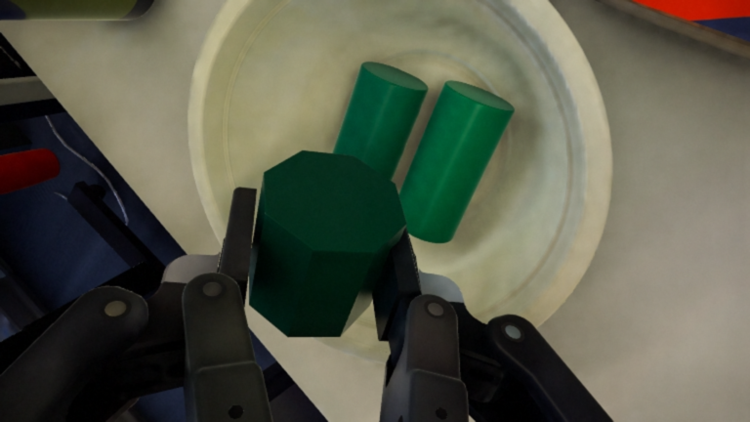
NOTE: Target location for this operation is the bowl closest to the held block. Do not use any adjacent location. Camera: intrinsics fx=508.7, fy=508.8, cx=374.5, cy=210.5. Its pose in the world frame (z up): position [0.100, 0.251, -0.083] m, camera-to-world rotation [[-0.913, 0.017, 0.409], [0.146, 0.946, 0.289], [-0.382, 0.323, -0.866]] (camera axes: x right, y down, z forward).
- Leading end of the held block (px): [358, 215]
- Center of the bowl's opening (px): [365, 175]
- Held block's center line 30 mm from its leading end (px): [296, 265]
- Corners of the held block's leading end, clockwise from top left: [350, 152], [400, 186], [365, 270], [323, 239]
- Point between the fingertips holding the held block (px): [315, 220]
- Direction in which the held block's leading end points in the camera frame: [0.55, -0.46, 0.70]
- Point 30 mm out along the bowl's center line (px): [325, 202]
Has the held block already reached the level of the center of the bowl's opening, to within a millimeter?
No
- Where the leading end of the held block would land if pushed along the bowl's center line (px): [378, 199]
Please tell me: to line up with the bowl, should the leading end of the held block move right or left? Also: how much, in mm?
Left, 4.6 mm
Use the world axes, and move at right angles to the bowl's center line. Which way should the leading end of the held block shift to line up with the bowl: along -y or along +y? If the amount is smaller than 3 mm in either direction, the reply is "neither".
-y
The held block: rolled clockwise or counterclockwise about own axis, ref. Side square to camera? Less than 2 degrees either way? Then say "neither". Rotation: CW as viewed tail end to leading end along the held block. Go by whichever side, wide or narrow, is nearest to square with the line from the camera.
Counterclockwise
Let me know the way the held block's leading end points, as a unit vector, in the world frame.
[-0.23, -0.15, -0.96]
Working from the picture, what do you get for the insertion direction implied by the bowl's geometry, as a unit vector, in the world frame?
[0.00, 0.00, -1.00]
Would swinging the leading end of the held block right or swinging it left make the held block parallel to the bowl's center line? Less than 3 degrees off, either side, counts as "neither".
Left
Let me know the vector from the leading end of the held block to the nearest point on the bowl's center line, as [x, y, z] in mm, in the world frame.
[3.2, -8.8, 0.0]
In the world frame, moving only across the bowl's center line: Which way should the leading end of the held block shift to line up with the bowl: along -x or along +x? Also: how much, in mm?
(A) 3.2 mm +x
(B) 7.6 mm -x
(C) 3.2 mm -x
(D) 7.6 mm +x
A
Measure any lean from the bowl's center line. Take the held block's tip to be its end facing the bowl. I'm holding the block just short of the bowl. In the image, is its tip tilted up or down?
Up
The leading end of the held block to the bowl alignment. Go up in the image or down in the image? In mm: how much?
Up, 8.1 mm
